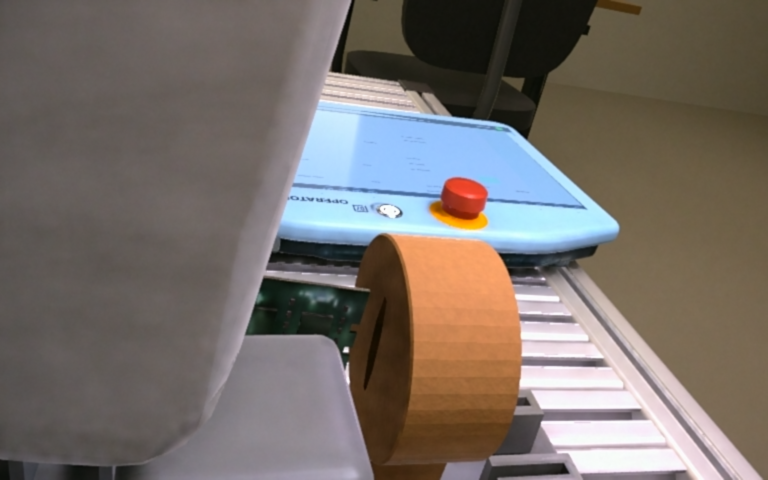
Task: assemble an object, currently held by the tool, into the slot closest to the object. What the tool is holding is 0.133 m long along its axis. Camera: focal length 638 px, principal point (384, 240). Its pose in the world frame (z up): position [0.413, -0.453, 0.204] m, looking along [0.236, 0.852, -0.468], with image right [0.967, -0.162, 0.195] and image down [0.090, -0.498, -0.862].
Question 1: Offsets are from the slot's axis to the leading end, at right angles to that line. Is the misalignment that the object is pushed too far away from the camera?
No
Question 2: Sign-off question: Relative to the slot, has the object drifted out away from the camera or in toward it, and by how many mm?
In toward the camera, 3.0 mm
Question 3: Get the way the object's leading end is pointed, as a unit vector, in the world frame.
[1.00, 0.02, -0.08]
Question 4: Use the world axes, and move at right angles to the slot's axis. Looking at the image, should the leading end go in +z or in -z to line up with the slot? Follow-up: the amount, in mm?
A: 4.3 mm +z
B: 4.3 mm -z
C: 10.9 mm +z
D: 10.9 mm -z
B
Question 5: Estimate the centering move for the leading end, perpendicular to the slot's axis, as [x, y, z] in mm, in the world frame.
[0.0, 0.4, -4.3]
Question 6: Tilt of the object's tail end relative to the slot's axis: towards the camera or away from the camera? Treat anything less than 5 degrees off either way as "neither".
neither
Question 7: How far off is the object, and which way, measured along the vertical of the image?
3.1 mm toward the top
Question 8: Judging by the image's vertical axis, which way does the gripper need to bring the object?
Down
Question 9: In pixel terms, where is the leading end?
(356, 333)
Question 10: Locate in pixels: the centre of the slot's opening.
(374, 345)
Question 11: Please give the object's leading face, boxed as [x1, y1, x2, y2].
[343, 289, 370, 375]
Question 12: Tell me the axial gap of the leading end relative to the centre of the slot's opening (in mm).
6.1 mm
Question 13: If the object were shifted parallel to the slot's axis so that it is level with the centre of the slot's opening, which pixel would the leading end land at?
(377, 334)
